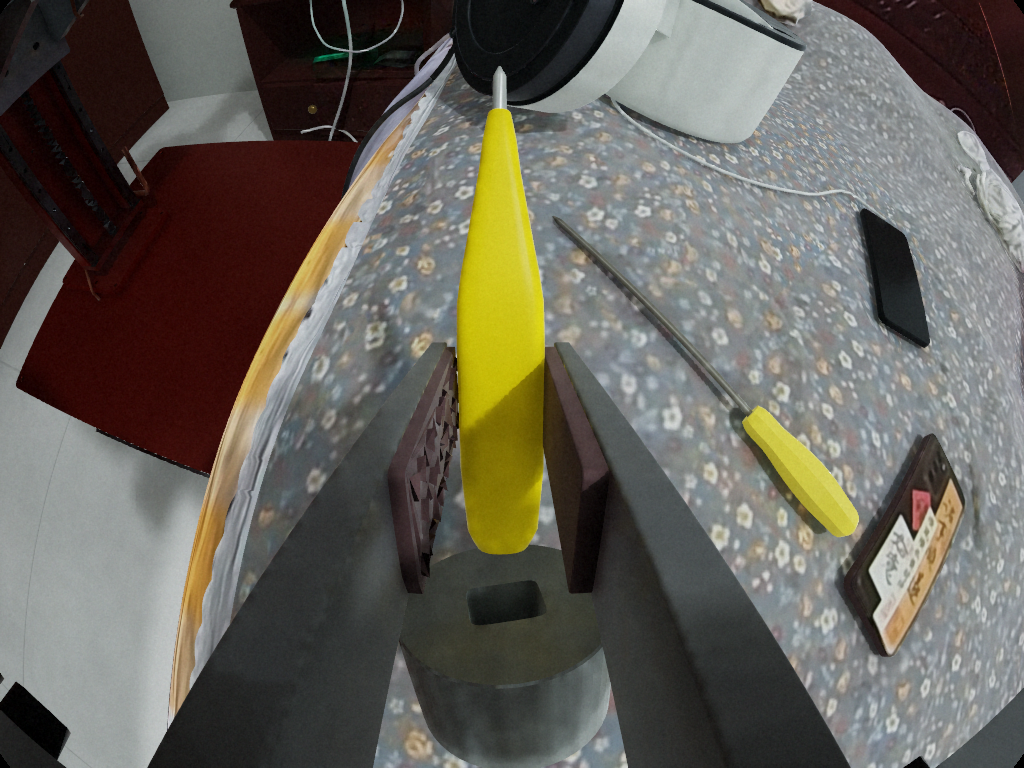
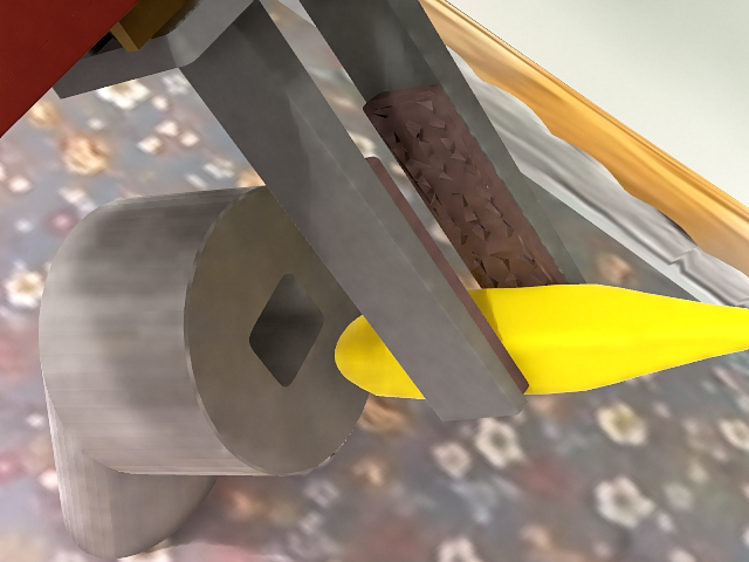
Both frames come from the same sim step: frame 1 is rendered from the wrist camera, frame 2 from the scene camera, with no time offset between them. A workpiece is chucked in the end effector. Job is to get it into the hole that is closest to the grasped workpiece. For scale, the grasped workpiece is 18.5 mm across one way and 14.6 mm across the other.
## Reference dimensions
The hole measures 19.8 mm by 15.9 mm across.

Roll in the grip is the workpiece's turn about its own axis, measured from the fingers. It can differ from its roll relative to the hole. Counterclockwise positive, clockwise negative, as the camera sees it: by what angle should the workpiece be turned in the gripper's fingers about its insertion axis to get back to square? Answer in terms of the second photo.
-2.8°
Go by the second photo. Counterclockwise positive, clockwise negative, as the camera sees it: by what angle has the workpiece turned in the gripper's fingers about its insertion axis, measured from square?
2.8°
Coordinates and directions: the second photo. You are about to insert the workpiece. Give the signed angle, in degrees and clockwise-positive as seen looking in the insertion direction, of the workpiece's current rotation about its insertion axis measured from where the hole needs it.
+5.9°
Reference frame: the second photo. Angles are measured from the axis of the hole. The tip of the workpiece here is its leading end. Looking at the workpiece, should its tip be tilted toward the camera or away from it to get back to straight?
toward
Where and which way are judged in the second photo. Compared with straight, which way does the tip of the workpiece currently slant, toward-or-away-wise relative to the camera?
Away from the camera
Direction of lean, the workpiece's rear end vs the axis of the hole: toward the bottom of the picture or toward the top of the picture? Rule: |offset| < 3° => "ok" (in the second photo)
ok
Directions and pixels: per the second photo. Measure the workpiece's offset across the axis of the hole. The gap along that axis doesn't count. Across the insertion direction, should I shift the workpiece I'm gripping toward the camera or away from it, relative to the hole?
I should shift it toward the camera.
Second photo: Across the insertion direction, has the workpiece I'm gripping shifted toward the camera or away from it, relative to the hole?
It has shifted away from the camera.
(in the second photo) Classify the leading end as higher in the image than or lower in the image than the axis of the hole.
lower
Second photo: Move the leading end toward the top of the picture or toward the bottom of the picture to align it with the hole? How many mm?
4 mm up
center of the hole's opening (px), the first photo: (505,601)
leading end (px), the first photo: (502,542)
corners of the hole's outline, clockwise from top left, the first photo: (465,588), (535,578), (549,614), (470,626)
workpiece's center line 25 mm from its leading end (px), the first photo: (501,455)
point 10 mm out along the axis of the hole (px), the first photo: (502,572)
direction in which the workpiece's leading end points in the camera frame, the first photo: [0.00, 0.96, 0.27]
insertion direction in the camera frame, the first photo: [0.07, 0.98, 0.20]
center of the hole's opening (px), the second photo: (287,329)
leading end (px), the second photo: (357,349)
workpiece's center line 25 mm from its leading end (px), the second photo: (448,344)
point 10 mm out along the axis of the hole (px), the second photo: (324,328)
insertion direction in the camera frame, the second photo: [-0.77, 0.04, 0.64]
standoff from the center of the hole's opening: 16 mm
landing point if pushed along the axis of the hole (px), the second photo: (297,351)
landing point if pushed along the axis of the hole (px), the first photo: (506,589)
